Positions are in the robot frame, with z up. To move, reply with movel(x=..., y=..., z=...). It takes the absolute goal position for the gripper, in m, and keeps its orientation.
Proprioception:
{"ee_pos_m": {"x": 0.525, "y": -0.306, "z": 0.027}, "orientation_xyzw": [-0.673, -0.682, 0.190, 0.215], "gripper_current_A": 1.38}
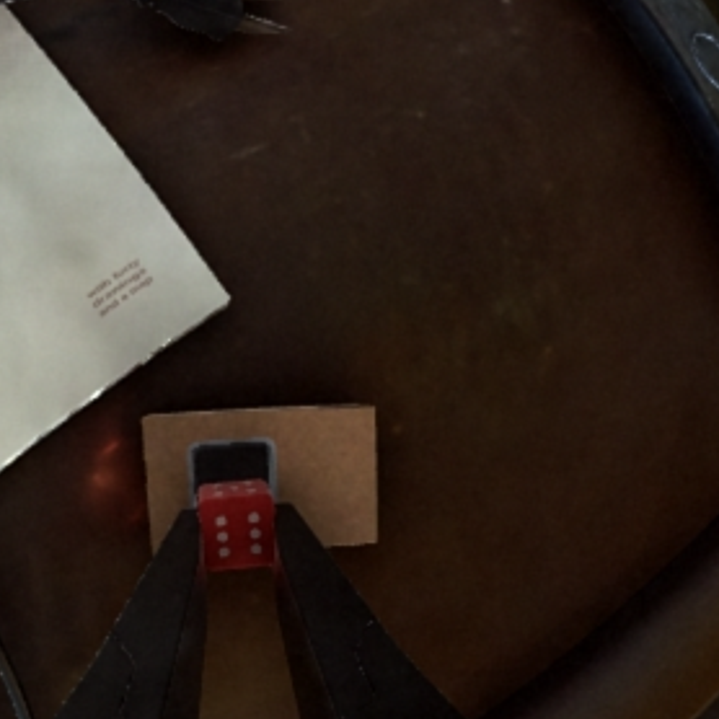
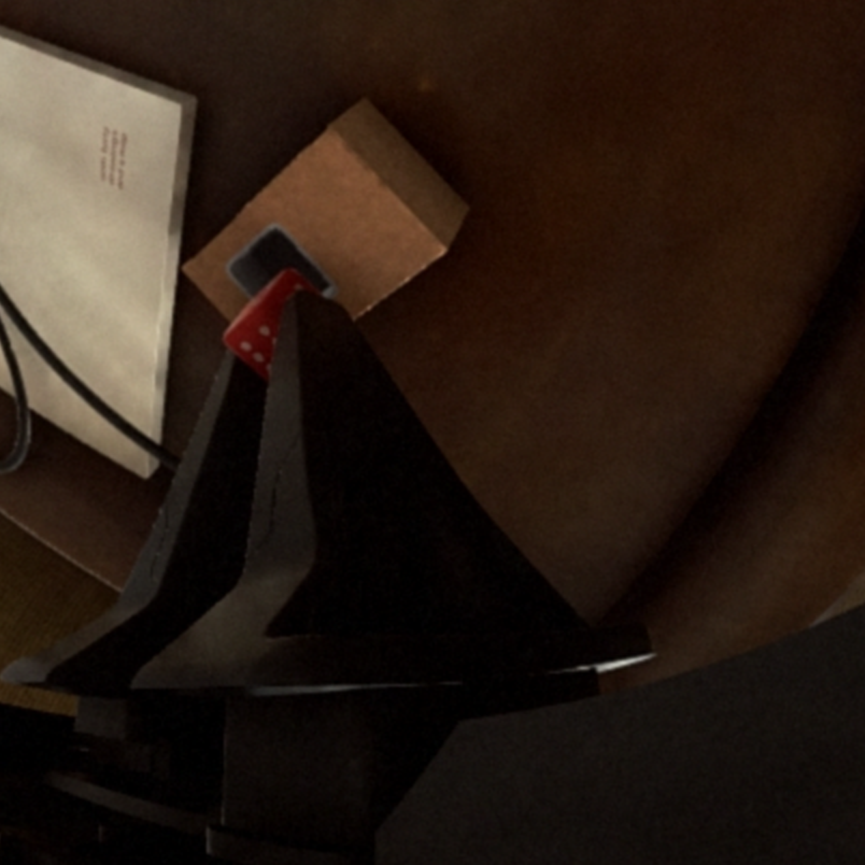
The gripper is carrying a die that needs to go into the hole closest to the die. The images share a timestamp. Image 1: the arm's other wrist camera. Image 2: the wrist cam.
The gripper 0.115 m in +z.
movel(x=0.525, y=-0.306, z=0.142)
